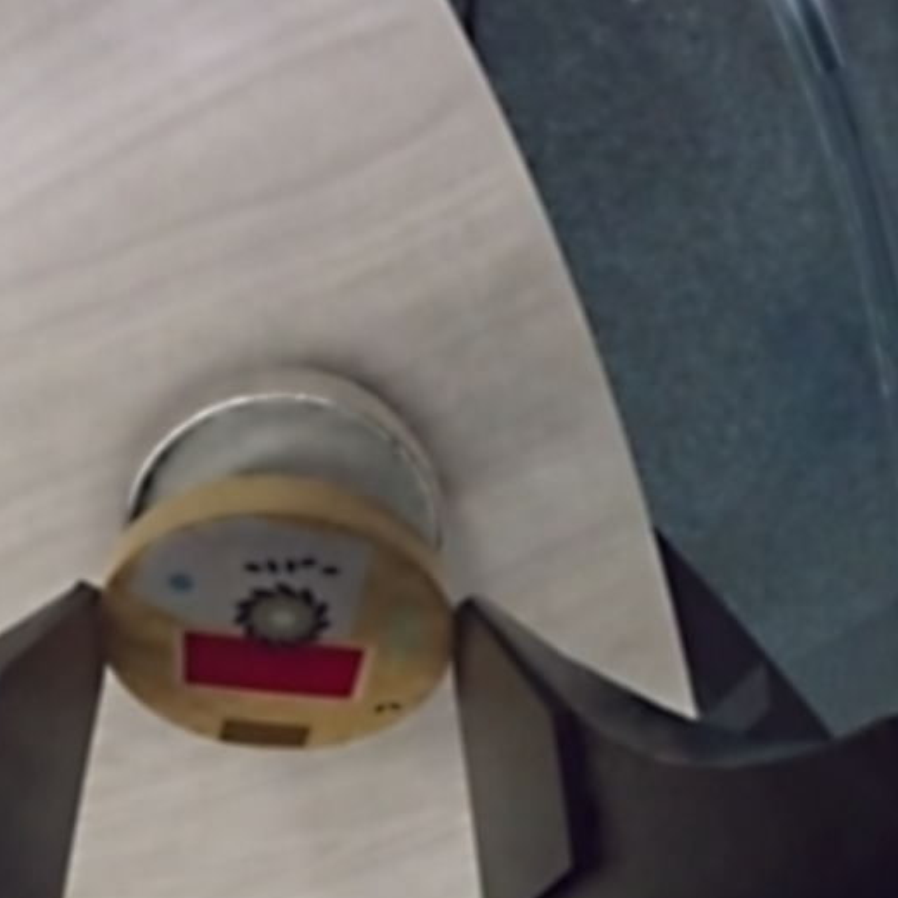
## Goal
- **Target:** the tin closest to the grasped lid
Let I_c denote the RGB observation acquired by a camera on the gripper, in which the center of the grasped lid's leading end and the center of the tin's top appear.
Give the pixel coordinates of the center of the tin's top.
[281, 548]
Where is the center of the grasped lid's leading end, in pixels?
[276, 616]
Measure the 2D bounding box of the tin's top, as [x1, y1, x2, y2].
[120, 390, 442, 678]
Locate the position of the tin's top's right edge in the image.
[442, 554]
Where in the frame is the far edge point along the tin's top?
[275, 679]
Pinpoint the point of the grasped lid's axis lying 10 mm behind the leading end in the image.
[274, 654]
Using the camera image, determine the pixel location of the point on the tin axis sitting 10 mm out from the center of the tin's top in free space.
[280, 571]
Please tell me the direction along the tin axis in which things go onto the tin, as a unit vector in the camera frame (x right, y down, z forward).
[0.00, -0.40, 0.92]
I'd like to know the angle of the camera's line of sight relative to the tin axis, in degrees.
27°
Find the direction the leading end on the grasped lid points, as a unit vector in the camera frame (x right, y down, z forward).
[0.03, -0.61, 0.79]
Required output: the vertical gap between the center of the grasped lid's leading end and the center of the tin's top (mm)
10.9 mm
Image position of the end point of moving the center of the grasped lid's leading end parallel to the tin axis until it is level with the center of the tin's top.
[277, 589]
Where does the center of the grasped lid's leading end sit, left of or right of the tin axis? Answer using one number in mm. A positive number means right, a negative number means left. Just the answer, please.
-0.3
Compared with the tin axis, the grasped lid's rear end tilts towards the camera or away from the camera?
away
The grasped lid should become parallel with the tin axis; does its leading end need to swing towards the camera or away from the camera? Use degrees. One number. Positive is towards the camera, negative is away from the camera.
-14
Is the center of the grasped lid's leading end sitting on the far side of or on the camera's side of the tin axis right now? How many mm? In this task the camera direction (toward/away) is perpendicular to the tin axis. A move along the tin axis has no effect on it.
far side, 9.8 mm
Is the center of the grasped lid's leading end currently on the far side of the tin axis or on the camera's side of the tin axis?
far side
